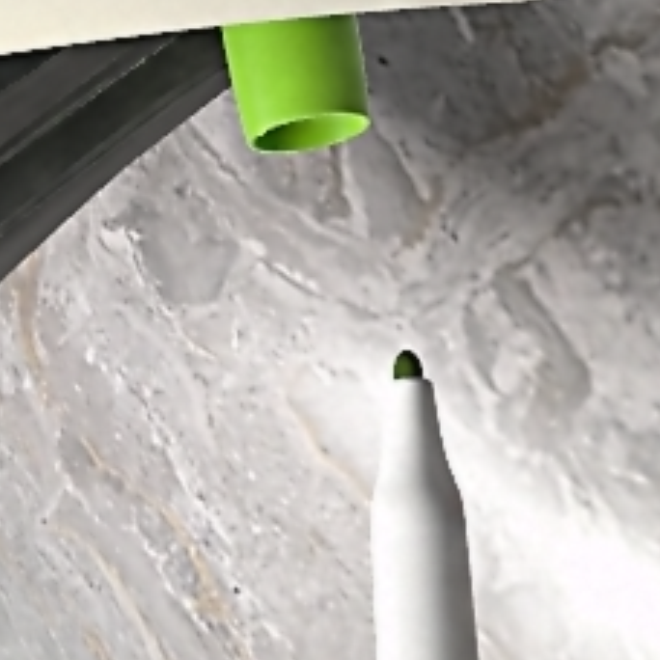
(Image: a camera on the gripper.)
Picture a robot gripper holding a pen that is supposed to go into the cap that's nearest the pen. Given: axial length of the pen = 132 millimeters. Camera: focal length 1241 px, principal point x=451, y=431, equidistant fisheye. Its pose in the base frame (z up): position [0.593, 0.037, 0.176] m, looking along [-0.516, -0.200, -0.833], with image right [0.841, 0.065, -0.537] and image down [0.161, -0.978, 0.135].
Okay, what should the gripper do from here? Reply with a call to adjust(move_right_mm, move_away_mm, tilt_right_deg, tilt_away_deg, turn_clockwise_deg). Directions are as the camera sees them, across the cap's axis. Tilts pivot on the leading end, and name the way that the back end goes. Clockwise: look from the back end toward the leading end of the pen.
adjust(-4.6, 0.2, 7, 4, 0)

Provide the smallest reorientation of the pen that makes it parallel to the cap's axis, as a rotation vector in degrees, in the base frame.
[7, 3, 4]

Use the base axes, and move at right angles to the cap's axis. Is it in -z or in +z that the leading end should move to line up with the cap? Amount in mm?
+z, 2.6 mm

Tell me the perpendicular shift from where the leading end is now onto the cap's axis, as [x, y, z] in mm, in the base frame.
[-3.6, -1.2, 2.6]

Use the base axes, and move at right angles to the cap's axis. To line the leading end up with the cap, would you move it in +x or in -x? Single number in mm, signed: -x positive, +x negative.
3.6

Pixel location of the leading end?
x=406, y=349

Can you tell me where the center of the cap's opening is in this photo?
x=309, y=133

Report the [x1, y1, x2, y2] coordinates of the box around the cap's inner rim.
[255, 115, 363, 151]

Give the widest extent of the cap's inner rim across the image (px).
109 px

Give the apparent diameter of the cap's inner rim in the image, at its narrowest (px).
30 px

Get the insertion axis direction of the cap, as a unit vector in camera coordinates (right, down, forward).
[-0.20, -0.98, 0.02]

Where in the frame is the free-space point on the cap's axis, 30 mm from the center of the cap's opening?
x=375, y=473

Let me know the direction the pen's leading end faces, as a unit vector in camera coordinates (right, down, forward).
[-0.07, -0.99, 0.10]

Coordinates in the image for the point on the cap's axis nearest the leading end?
x=353, y=360

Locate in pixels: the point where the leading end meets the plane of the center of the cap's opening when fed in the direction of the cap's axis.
x=361, y=123
